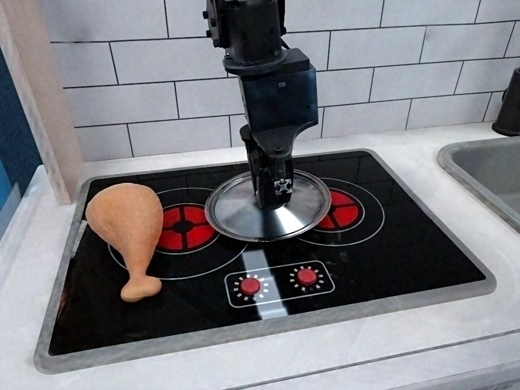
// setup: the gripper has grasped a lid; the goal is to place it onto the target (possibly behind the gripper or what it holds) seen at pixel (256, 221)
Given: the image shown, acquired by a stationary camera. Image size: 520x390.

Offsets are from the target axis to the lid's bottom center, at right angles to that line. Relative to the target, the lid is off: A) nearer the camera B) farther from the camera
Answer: B
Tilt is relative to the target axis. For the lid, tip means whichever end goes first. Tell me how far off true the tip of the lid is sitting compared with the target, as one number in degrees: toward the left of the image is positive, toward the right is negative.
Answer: -6°
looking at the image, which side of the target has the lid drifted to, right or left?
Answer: right
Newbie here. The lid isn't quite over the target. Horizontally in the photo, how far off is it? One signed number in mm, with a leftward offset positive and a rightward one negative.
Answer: -8 mm
